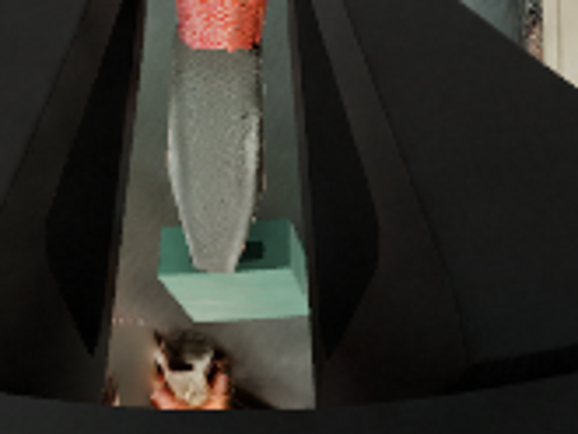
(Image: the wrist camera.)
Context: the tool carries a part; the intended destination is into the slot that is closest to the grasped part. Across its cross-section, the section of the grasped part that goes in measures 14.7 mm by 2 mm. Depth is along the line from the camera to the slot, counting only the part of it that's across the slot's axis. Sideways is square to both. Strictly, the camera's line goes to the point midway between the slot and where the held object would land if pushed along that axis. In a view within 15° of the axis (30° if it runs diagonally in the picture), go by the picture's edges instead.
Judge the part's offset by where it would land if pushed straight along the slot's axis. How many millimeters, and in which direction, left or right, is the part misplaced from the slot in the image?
4.8 mm, left
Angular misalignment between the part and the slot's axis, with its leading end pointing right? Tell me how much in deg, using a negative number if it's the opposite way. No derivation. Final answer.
-12.0
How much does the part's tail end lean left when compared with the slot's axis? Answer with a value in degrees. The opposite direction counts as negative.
-12.0
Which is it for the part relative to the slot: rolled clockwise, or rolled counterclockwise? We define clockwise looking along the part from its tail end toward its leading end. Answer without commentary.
clockwise
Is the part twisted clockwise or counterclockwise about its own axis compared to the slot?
clockwise
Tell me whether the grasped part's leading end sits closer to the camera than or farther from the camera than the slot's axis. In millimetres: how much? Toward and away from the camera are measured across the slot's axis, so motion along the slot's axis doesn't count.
closer, 4.6 mm
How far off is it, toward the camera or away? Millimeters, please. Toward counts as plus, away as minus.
+4.6 mm
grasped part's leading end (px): [213, 269]
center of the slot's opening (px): [226, 252]
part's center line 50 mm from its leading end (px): [217, 175]
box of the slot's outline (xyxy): [189, 241, 264, 263]
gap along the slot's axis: 4.3 mm
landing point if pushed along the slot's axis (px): [217, 275]
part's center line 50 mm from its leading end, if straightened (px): [156, 180]
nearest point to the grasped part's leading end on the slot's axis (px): [223, 246]
